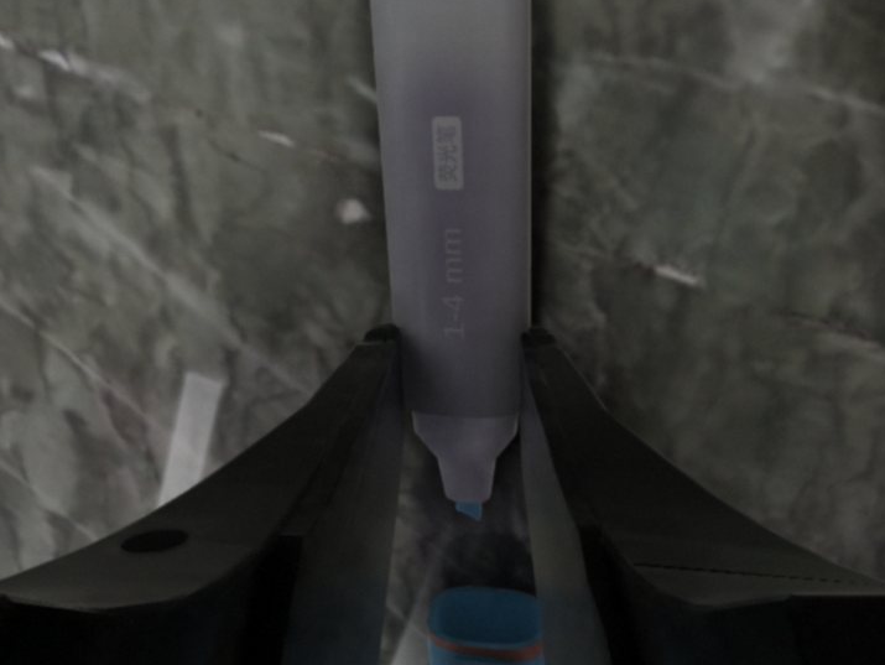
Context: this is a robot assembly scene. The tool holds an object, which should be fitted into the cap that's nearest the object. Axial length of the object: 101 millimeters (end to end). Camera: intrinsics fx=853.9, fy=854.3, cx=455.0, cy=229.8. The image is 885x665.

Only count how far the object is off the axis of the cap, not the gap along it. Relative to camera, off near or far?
Far

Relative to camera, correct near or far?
Near

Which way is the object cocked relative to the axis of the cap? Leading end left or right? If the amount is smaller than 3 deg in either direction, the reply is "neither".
neither

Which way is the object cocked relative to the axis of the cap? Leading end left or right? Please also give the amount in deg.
0 deg

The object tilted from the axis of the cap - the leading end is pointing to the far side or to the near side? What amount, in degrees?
3 deg to the far side

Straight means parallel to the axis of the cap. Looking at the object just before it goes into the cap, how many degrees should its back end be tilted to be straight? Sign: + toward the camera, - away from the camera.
-3°

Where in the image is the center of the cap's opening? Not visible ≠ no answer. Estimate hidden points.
(487, 616)

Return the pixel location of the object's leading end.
(473, 517)

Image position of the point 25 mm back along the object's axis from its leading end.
(470, 406)

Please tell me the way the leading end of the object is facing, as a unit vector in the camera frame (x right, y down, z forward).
[0.03, 0.92, 0.39]

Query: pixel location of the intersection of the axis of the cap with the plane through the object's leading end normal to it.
(484, 528)

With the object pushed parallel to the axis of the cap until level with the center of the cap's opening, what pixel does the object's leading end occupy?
(477, 604)
